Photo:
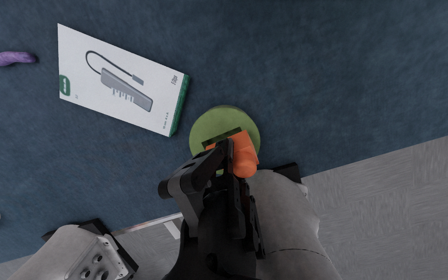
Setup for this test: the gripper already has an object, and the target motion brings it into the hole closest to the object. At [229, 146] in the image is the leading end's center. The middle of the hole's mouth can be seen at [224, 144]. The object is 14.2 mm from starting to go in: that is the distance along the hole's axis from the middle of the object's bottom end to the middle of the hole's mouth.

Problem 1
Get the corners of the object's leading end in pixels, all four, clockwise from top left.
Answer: [205, 146], [246, 129], [254, 145], [216, 160]
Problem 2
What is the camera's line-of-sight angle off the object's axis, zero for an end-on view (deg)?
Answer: 36
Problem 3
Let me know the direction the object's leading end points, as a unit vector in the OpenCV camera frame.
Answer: [0.01, -0.55, 0.84]
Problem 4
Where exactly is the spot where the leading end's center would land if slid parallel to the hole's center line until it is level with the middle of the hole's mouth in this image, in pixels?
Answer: [229, 142]
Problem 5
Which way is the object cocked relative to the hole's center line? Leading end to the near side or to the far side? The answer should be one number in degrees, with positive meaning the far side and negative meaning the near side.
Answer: -14
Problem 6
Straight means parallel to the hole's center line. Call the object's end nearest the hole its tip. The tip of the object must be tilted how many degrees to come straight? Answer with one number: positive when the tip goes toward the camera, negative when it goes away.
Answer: -14°
